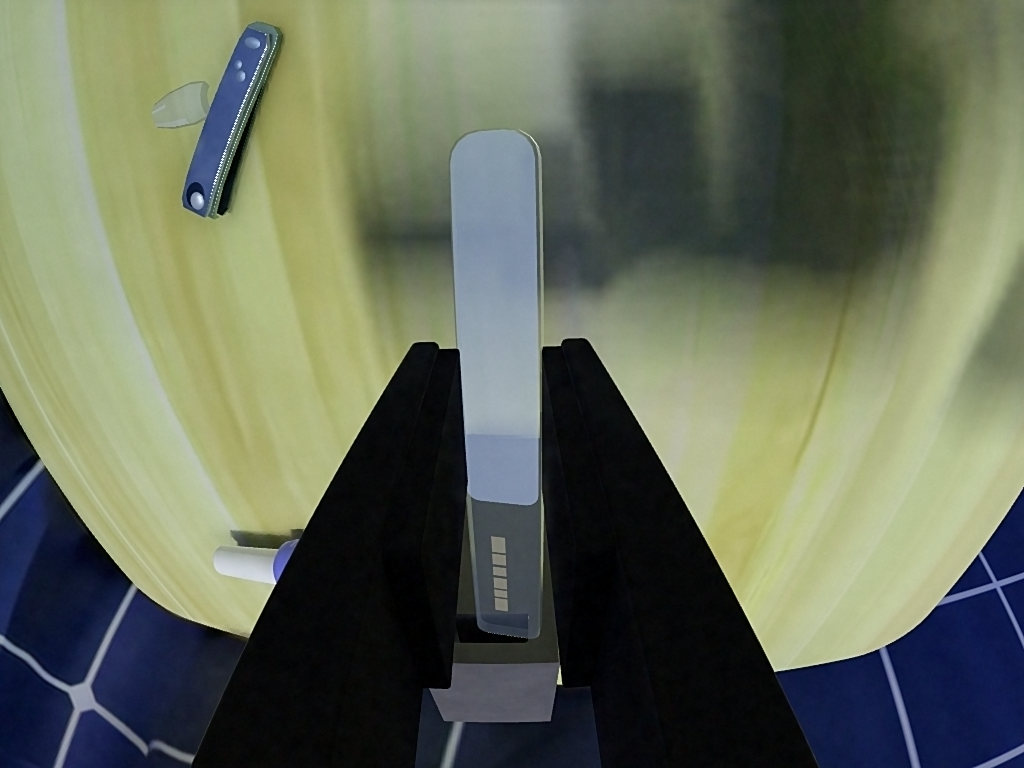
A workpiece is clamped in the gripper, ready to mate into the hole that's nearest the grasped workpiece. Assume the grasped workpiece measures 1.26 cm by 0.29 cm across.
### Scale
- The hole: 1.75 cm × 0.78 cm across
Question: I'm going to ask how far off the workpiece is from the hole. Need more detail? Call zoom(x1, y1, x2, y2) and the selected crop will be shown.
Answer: zoom(330, 428, 670, 768)
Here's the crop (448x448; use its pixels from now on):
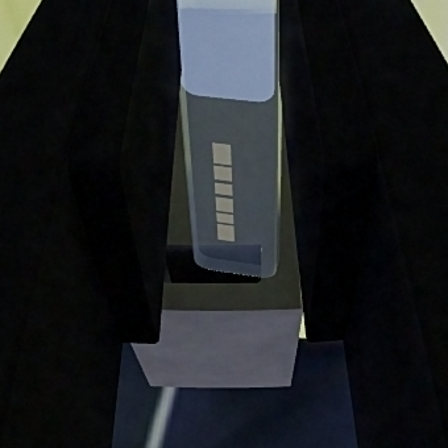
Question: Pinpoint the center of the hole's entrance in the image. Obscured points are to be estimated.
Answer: x=211, y=263
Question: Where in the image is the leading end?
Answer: x=236, y=268
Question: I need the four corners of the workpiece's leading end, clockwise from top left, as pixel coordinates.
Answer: x=199, y=256, x=278, y=267, x=275, y=280, x=194, y=268
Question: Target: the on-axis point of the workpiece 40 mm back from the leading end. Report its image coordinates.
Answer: x=228, y=38
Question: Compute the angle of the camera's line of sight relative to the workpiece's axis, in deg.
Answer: 43°
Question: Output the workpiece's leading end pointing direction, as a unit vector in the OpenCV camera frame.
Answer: [0.02, 0.95, 0.32]
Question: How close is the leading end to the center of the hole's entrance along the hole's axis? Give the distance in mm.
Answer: 12.0 mm
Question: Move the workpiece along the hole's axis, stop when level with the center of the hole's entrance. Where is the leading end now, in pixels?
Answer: x=238, y=300
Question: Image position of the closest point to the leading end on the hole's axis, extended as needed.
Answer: x=207, y=229
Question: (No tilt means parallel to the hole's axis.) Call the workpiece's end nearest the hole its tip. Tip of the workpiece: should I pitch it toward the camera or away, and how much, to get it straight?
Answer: Away, 15°
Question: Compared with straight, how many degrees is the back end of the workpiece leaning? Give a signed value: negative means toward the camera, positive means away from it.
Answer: +15°
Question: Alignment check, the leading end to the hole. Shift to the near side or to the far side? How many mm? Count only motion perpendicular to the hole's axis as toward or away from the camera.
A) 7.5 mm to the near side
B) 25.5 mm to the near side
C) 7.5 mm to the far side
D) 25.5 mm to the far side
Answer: C
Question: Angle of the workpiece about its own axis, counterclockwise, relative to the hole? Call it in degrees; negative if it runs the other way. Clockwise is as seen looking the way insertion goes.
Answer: -13
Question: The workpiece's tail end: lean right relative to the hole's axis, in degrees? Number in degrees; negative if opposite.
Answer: 1
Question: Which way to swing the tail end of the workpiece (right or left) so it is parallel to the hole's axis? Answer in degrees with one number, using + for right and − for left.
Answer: -1
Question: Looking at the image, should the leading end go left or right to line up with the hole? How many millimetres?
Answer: Left, 4.0 mm
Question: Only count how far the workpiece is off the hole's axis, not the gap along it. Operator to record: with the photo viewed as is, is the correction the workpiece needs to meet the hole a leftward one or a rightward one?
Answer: Leftward
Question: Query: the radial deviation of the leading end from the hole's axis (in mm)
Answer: 8.5 mm
